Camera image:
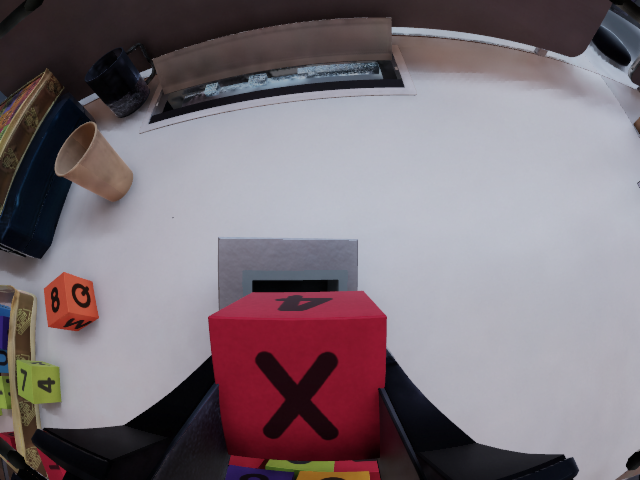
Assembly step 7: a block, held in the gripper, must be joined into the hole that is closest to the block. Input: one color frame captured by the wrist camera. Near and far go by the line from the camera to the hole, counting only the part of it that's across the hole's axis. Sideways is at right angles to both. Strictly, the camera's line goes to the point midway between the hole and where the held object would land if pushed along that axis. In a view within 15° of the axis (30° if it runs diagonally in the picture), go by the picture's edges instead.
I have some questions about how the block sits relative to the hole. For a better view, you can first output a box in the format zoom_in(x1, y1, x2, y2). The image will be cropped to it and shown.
zoom_in(200, 230, 400, 430)
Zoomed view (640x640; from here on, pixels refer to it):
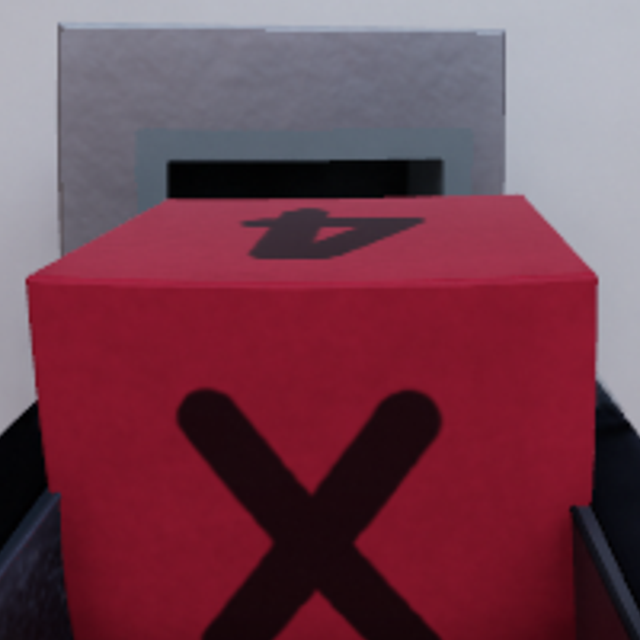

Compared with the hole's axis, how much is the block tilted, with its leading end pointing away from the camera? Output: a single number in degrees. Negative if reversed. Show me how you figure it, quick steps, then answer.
Leading end at (347, 370)
50 mm back along its center line: (313, 543)
If it were straight, that would be at (452, 537)
The difference has a component of 55.1 px closer to the camera
At about 9.08 px/mm, that's 55.1 / 9.08 = 6.1 mm
Its back end leans asin(6.1 / 50) = 7° that way, so its leading end points farther from the camera
Answer: +7

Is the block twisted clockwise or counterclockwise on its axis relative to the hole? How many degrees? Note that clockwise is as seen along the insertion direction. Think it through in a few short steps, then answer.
Across its leading end, its midline runs from (175, 367) to (524, 365)
Matched to the hole, that would run from (174, 362) to (524, 370)
So it's rolled about 2° counterclockwise
Answer: 2° counterclockwise
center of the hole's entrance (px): (308, 297)
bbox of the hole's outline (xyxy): [167, 158, 443, 428]
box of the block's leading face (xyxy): [165, 193, 524, 518]
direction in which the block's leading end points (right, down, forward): [0.02, 0.04, 1.00]
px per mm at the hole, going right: 5.4
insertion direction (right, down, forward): [-0.23, 0.04, 0.97]
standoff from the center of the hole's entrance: 41.6 mm
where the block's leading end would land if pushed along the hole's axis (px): (305, 299)
